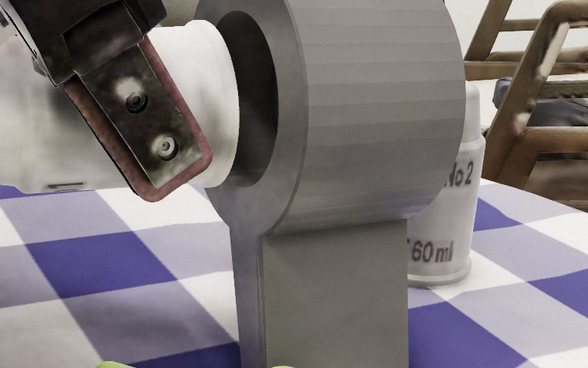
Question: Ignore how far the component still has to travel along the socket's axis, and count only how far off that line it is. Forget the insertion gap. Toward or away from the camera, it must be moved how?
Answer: Toward the camera
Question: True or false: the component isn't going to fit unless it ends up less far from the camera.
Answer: True
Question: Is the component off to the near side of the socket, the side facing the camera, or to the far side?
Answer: far
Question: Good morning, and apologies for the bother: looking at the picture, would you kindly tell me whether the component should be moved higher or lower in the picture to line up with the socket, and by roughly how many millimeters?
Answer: Higher, by 1 mm
